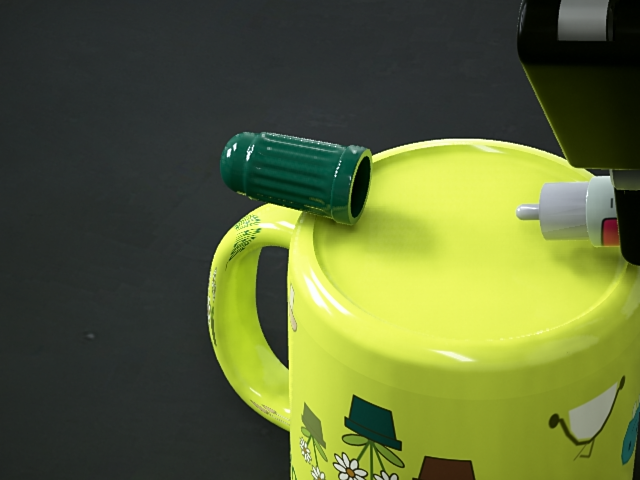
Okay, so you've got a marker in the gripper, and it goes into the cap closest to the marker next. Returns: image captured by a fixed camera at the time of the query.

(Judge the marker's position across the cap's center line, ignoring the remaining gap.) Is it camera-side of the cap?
No.

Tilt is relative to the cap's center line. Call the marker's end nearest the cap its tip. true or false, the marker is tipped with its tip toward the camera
false

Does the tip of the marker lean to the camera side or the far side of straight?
It leans to the far side, by 6°.

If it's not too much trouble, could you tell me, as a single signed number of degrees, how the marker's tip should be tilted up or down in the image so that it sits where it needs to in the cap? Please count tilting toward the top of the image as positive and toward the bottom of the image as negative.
+13°

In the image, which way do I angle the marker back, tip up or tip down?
Tip up

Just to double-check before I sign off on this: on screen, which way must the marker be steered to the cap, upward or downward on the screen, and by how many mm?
Downward, 1.4 mm

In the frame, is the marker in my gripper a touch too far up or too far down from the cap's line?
up

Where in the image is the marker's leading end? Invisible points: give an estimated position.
(515, 212)

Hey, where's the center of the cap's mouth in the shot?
(360, 186)

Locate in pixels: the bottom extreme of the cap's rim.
(354, 218)

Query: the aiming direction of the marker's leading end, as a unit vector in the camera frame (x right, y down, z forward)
[-0.93, 0.02, 0.36]

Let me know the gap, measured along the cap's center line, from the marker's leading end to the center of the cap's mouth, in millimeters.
36.6 mm

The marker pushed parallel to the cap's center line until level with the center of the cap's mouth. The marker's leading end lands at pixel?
(366, 181)
